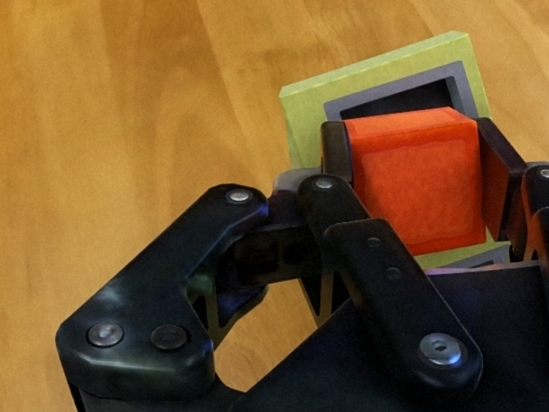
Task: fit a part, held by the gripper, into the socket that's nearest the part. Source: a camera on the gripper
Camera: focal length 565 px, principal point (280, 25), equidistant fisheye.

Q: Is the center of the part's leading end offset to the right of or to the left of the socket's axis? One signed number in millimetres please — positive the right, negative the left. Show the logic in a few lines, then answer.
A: Leading end at (400, 169), socket at (413, 149)
Gap along the axis ≈ 11.1 mm
Pushed straight in, it lands at (395, 160)
Its miss has a component of 17.7 px to the left
Scale that way ≈ 2.87 px/mm
Offset = 17.7 / 2.87 = 6.2 mm
Answer: -6.2

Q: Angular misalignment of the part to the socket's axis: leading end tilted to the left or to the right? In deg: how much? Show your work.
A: Leading end at (400, 169)
20 mm back along its center line: (412, 186)
If it were straight, that would be at (410, 188)
The difference has a component of 2.1 px to the right
At about 3.39 px/mm, that's 2.1 / 3.39 = 0.6 mm
Its rear end leans asin(0.6 / 20) = 2° that way, so its leading end points to the left
Answer: 2 degrees left

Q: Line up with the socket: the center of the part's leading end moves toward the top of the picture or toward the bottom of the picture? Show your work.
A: Leading end at (400, 169), socket at (413, 149)
Gap along the axis ≈ 11.1 mm
Pushed straight in, it lands at (395, 160)
Its miss has a component of 10.5 px toward the bottom of the picture
Scale that way ≈ 2.81 px/mm
Offset = 10.5 / 2.81 = 3.7 mm
Answer: Up

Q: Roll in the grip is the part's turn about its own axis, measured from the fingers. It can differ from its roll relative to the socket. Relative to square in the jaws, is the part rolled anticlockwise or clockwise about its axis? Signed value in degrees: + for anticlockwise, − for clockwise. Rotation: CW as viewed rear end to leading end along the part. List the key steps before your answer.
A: Across its leading end, its midline runs from (344, 177) to (455, 160)
Square in the fingers, that would run from (343, 170) to (455, 167)
So it's rolled about 8° anticlockwise
Answer: 8

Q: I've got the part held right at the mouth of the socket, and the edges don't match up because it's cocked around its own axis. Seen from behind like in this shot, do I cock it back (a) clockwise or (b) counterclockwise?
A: b

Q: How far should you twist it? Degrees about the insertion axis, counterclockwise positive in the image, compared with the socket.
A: +11

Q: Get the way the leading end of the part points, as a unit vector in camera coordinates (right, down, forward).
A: [0.03, 0.00, 1.00]

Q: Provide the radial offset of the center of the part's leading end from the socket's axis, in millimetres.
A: 7.2
